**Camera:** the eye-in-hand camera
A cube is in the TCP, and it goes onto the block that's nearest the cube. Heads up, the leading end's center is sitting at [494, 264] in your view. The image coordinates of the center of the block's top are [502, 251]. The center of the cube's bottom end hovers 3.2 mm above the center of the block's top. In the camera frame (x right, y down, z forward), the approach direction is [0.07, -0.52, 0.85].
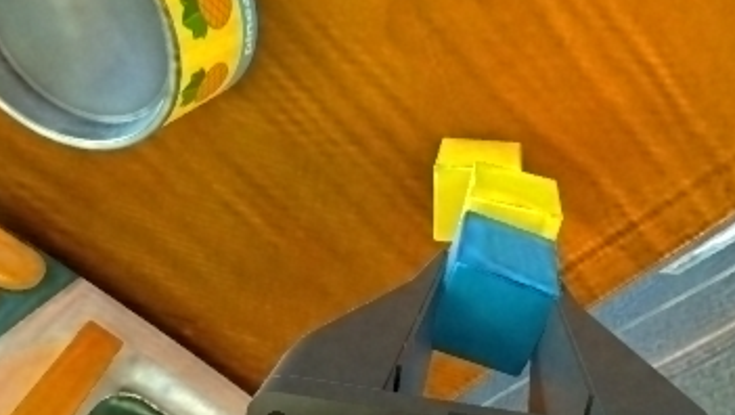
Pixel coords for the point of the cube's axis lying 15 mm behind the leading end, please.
[492, 292]

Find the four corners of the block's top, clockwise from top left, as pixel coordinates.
[466, 194], [564, 217], [535, 302], [446, 283]

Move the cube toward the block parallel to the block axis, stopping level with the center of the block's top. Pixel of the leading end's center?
[494, 259]

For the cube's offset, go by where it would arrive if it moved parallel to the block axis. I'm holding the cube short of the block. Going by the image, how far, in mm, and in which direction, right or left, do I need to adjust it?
2.4 mm, right

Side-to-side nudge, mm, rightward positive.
2.4 mm

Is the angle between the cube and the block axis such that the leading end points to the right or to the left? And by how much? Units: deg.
0°

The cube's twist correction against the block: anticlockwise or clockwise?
The twist correction is anticlockwise.

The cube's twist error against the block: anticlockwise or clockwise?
The twist error is clockwise.

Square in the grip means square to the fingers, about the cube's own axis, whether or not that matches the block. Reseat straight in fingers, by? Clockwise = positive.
-12°

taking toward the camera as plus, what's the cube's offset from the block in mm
-2.9 mm

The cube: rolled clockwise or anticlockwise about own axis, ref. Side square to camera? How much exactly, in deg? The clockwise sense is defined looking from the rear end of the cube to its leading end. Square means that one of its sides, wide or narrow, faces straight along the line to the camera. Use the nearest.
17° clockwise

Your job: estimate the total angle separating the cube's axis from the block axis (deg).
1
